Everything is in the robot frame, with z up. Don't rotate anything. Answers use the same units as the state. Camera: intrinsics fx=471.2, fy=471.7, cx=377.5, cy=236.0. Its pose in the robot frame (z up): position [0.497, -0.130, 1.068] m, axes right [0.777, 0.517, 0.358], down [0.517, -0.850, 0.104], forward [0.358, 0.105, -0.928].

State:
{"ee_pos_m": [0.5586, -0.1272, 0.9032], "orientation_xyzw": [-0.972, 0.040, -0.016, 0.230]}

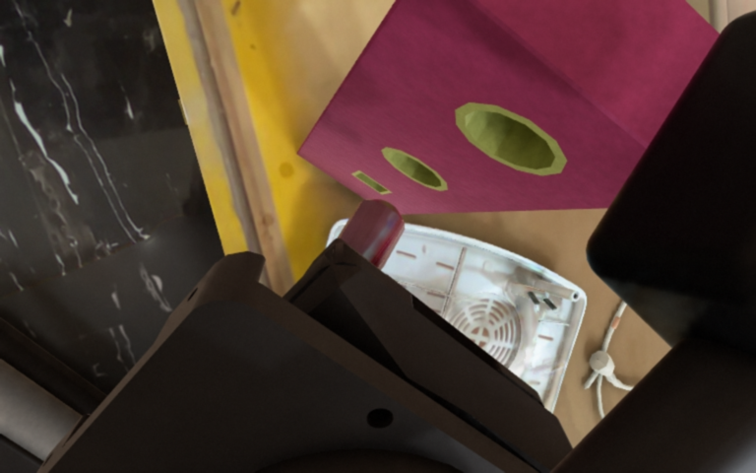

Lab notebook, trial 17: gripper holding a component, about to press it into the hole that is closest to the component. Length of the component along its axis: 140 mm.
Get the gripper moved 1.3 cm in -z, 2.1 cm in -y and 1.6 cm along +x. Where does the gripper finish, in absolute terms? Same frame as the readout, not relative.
[0.5746, -0.1482, 0.8902]
